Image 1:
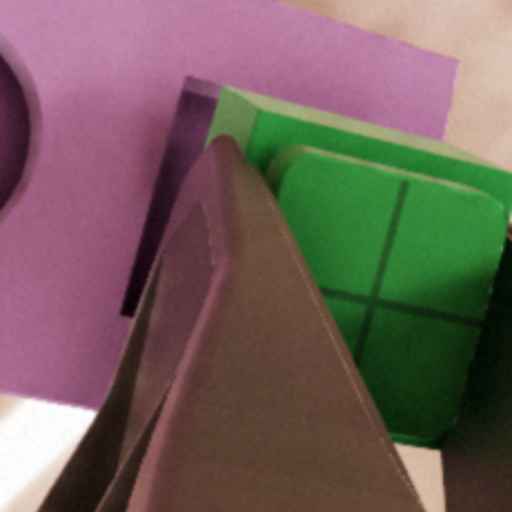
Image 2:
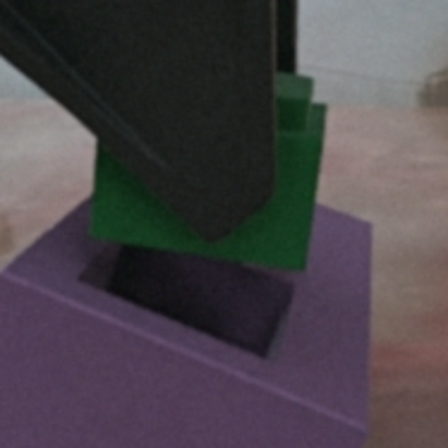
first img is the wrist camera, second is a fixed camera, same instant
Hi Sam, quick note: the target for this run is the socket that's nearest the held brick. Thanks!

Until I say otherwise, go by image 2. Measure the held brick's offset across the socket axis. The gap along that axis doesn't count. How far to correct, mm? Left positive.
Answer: -1.0 mm
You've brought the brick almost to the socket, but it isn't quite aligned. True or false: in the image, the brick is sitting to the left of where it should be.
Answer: True
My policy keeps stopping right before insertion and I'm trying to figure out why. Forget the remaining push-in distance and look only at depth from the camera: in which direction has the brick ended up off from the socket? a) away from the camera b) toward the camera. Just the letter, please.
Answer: b
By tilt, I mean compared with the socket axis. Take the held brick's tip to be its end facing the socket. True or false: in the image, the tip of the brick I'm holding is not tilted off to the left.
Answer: True
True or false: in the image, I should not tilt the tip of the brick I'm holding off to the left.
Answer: False
